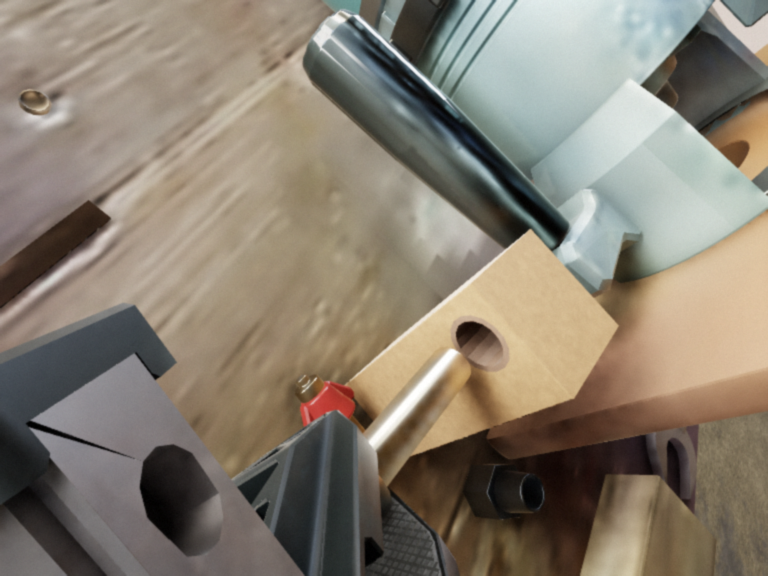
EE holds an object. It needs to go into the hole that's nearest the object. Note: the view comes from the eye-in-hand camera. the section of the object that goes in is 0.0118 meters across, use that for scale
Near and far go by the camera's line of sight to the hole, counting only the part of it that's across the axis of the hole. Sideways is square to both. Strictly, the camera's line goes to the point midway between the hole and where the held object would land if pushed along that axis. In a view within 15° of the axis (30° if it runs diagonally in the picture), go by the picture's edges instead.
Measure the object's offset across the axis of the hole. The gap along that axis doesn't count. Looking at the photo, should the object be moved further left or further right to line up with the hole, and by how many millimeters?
Further right, 2 mm
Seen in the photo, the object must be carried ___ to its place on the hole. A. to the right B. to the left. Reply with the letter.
A
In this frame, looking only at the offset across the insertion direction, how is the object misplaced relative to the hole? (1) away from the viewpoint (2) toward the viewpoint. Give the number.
1
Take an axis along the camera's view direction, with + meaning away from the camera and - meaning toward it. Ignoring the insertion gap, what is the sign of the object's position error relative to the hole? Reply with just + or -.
+
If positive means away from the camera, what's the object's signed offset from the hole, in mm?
+7 mm
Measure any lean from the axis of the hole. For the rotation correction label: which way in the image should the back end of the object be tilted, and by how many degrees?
Left, 3°
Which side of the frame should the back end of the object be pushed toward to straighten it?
Left
